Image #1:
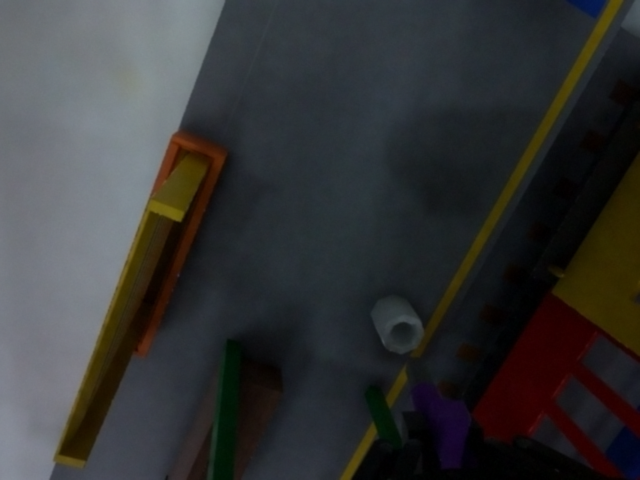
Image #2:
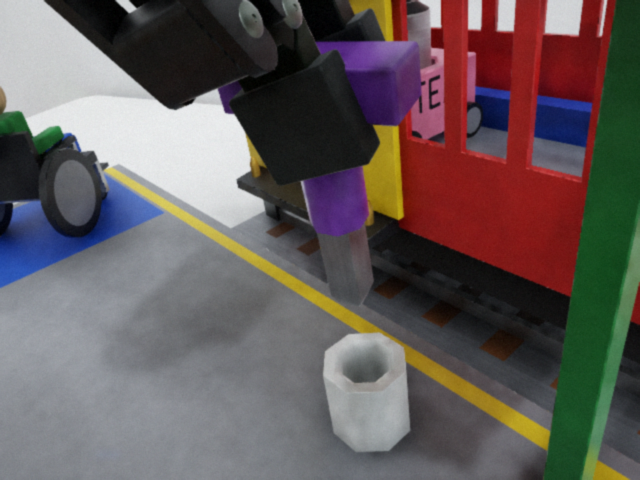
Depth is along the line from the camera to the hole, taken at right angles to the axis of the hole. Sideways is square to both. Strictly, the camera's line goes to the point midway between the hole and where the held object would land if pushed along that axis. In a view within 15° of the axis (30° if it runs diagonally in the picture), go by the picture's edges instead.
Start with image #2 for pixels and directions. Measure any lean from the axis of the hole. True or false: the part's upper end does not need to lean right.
false
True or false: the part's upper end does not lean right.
true
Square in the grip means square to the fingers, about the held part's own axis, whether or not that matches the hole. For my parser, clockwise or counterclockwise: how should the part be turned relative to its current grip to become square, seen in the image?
counterclockwise
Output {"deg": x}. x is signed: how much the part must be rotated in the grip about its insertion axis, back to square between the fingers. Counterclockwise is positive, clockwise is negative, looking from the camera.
{"deg": 6.0}
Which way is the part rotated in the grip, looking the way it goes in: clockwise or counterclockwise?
clockwise
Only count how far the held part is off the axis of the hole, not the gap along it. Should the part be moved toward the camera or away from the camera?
away from the camera
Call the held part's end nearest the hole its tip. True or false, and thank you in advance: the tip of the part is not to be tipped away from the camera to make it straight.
True
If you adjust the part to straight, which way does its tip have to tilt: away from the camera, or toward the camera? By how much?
Toward the camera, 6.5 degrees
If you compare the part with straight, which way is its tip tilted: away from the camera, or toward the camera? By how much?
Away from the camera, 6.5 degrees
